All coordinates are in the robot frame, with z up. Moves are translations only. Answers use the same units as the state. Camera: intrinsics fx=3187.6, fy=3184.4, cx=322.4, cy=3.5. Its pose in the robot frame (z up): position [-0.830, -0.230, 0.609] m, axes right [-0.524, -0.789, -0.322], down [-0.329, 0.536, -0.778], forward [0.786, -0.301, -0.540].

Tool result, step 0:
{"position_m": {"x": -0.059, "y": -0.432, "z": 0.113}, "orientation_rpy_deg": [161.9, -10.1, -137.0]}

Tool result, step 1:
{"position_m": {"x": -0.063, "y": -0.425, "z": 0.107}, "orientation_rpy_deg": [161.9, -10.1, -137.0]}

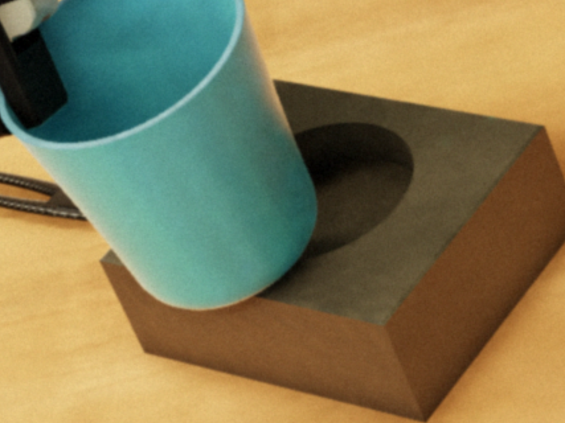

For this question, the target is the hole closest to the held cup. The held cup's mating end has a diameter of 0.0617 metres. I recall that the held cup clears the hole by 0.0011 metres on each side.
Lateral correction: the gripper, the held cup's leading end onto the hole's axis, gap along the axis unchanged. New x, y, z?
{"x": -0.060, "y": -0.457, "z": 0.107}

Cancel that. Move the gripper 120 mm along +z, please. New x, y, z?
{"x": -0.063, "y": -0.425, "z": 0.227}
